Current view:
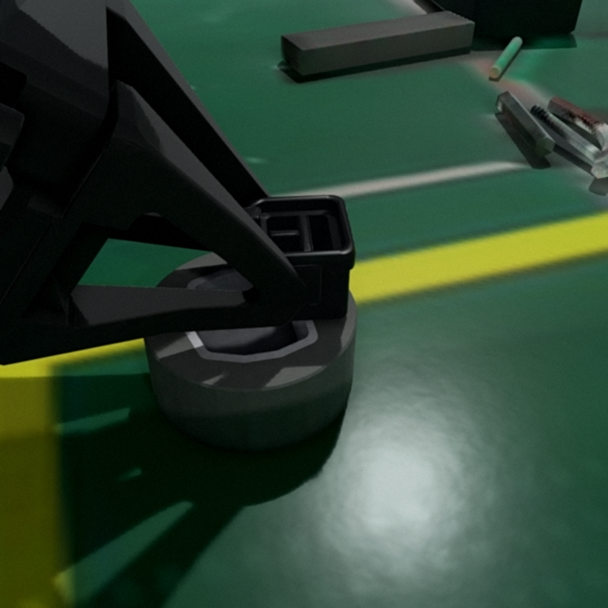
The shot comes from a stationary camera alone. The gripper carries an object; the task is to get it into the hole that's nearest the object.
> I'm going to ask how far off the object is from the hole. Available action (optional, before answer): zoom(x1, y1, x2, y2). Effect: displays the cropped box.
zoom(160, 150, 480, 470)
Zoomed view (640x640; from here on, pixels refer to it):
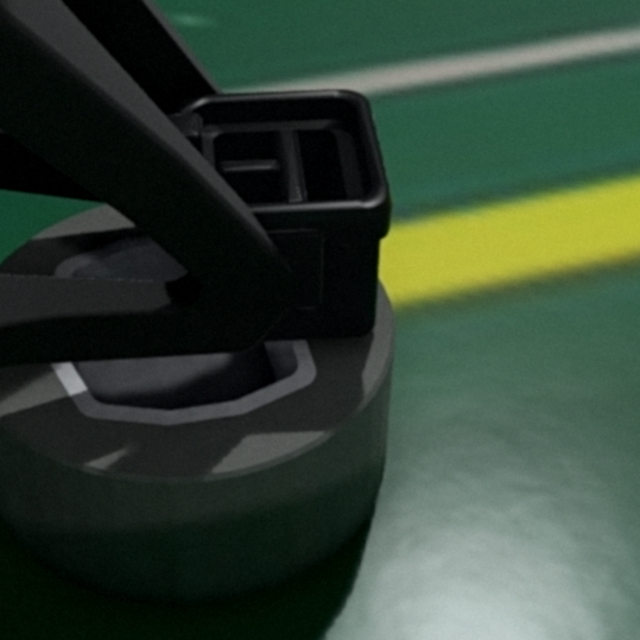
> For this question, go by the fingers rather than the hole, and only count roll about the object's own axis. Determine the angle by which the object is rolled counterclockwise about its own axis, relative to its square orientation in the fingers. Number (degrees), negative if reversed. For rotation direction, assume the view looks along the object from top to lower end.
-8
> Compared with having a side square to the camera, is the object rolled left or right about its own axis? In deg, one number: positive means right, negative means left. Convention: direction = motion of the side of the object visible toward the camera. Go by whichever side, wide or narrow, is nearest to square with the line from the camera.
4
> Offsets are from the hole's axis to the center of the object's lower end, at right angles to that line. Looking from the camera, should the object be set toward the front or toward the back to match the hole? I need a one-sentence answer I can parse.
It should be set toward the front.
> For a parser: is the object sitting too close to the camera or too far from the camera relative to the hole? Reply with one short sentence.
It is too far from the camera.
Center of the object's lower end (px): x=278, y=281
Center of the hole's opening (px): x=180, y=319
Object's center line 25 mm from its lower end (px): x=278, y=139
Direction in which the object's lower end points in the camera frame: [-0.01, 0.76, 0.65]
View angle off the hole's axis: 48 degrees
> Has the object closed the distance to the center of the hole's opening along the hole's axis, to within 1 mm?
Yes
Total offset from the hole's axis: 16.2 mm
